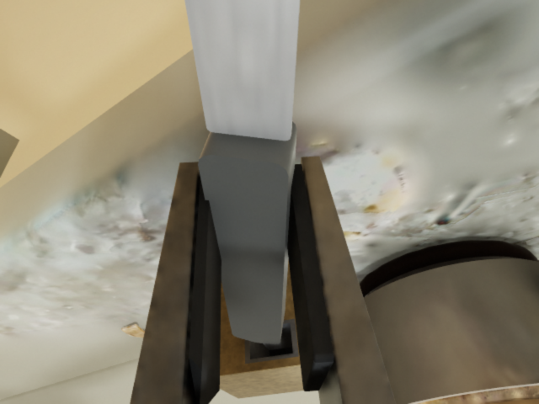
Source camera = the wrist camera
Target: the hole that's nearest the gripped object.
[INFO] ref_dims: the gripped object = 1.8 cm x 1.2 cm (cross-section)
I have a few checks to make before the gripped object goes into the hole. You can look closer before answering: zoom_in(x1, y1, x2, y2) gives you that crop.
zoom_in(130, 194, 340, 404)
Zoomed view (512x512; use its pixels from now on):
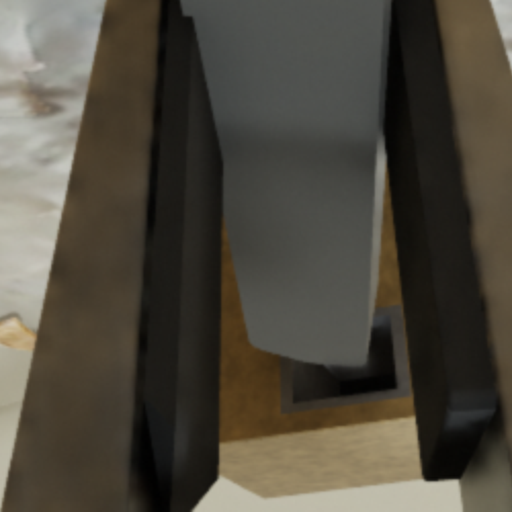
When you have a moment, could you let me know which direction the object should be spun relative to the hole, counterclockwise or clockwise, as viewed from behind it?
Counterclockwise
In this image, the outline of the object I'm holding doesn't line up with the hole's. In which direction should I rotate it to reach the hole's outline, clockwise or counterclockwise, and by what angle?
Counterclockwise, 13°.
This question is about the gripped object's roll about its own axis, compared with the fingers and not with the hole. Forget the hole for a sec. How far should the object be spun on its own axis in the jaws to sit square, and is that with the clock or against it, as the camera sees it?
13 degrees against the clock
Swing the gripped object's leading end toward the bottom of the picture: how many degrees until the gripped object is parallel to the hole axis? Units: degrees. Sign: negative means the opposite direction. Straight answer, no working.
-1
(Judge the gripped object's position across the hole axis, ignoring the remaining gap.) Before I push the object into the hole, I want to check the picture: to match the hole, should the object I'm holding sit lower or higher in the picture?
higher
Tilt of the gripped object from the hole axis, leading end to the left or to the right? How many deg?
left, 15°
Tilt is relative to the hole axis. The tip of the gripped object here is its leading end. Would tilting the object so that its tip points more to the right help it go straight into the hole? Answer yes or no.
yes
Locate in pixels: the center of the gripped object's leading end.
[315, 324]
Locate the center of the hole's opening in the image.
[342, 358]
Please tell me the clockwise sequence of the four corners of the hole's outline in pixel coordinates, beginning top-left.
[290, 330], [390, 314], [397, 388], [293, 403]
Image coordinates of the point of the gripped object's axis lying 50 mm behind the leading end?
[306, 172]
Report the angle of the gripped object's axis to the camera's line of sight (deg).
19°
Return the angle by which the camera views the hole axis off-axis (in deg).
22°
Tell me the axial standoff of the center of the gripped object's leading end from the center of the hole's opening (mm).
23 mm
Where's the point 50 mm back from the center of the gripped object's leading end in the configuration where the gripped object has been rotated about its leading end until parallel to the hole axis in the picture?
[196, 186]
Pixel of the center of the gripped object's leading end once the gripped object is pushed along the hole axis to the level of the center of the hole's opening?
[351, 366]
